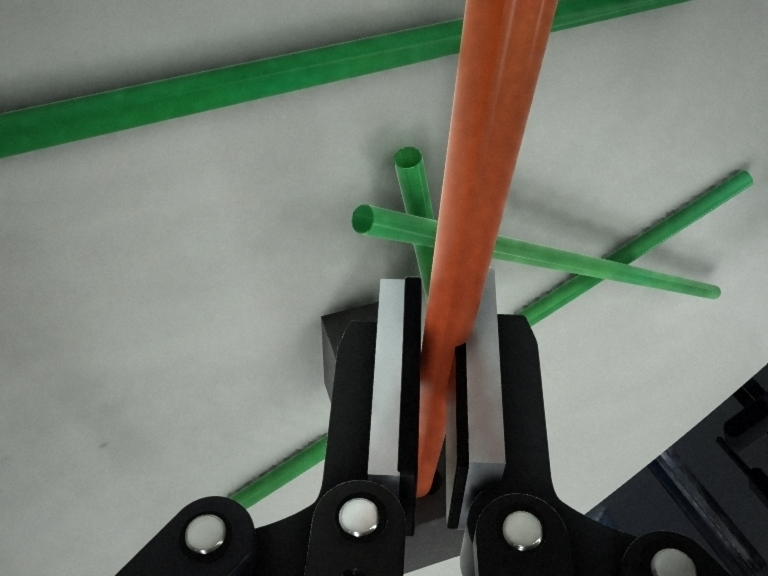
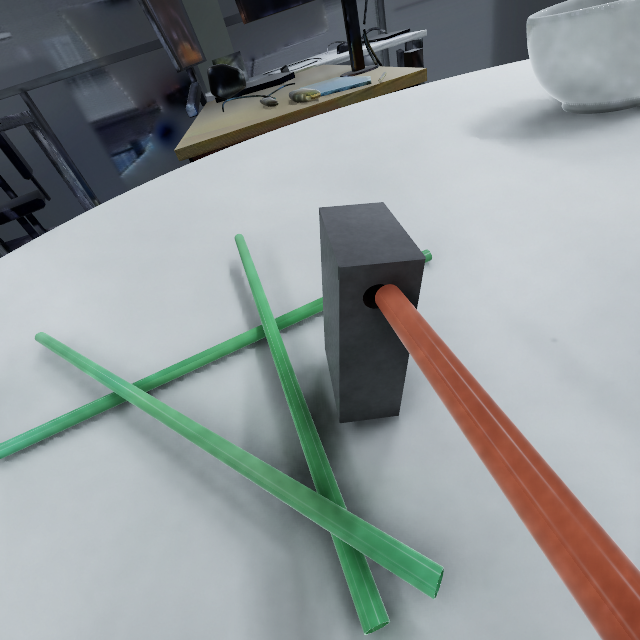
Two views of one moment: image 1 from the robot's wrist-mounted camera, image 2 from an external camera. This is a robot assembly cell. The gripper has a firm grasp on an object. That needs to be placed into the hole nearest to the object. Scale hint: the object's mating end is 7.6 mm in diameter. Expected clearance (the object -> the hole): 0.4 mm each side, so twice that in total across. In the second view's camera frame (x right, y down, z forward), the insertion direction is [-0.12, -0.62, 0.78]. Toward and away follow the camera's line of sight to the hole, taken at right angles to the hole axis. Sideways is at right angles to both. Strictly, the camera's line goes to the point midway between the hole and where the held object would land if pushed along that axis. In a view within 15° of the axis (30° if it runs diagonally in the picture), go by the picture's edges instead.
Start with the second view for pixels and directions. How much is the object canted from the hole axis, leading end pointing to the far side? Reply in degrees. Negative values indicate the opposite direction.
+5

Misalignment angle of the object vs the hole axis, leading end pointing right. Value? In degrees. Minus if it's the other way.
-6

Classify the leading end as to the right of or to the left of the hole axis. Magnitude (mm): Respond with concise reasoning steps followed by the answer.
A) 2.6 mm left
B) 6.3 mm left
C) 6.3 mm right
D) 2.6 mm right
Leading end at (387, 296), hole at (377, 296)
Gap along the axis ≈ 0.8 mm
Pushed straight in, it lands at (386, 294)
Its miss has a component of 9.3 px right
Scale that way ≈ 3.59 px/mm
Offset = 9.3 / 3.59 = 2.6 mm
Answer: D
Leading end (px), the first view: (417, 482)
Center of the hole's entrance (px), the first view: (426, 480)
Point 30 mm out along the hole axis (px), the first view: (436, 432)
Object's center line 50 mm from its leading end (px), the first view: (428, 424)
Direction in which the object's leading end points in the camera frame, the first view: [-0.01, 0.46, 0.89]
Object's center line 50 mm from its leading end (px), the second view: (496, 438)
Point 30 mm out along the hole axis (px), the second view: (412, 375)
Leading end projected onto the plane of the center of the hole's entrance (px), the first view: (417, 484)
